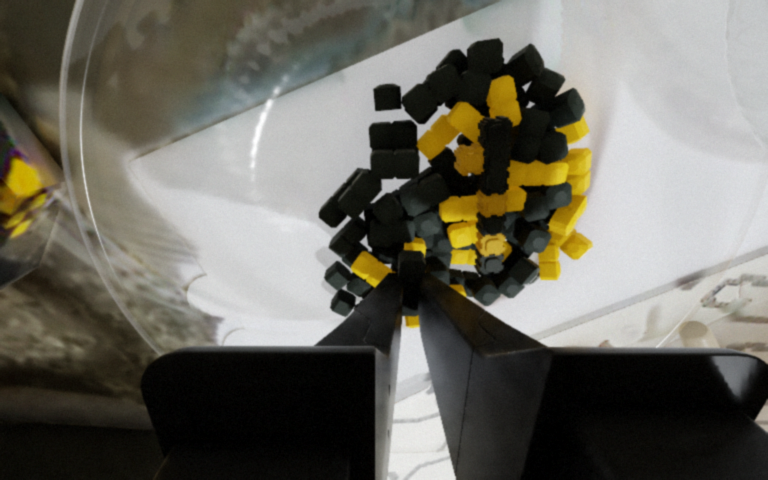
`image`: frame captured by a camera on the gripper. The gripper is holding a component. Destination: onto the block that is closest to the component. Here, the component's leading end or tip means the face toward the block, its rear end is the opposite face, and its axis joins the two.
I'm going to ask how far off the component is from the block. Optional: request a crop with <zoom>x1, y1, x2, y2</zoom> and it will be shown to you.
<zoom>360, 230, 470, 340</zoom>
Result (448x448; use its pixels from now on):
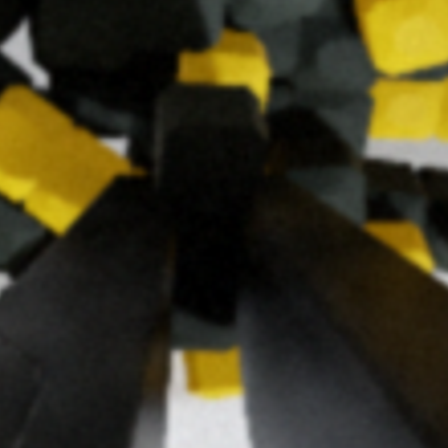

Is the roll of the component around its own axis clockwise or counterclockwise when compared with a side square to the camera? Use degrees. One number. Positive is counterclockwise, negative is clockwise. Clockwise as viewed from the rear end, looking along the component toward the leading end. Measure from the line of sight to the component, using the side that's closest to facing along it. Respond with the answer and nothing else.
-11

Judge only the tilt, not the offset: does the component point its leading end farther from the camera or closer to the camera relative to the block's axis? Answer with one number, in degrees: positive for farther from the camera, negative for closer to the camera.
-4

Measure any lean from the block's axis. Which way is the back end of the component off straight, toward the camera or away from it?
Away from the camera, by 4°.

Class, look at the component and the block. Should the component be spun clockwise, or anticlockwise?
clockwise

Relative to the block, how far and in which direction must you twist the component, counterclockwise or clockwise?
Twist it 3° clockwise.

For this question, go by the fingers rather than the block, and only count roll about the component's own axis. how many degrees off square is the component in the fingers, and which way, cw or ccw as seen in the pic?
2° cw

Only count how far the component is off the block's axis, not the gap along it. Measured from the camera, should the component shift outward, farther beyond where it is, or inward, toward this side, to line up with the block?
Inward

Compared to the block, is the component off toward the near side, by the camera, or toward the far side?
Toward the far side, 2 mm.

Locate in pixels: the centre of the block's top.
(220, 130)

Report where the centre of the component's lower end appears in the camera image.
(198, 197)

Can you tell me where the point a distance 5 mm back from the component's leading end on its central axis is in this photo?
(203, 233)

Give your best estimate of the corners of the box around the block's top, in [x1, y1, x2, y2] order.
[173, 58, 270, 200]

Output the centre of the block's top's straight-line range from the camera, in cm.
11.9 cm

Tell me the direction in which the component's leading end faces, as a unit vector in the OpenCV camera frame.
[-0.01, -0.49, 0.87]

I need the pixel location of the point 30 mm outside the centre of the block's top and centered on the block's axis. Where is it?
(266, 341)

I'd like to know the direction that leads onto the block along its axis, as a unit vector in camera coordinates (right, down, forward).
[-0.02, -0.43, 0.90]

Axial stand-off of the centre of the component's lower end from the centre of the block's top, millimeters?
7 mm

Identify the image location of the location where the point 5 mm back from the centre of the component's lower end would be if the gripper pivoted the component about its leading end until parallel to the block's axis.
(204, 230)

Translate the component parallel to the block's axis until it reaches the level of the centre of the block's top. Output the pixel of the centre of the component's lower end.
(191, 156)
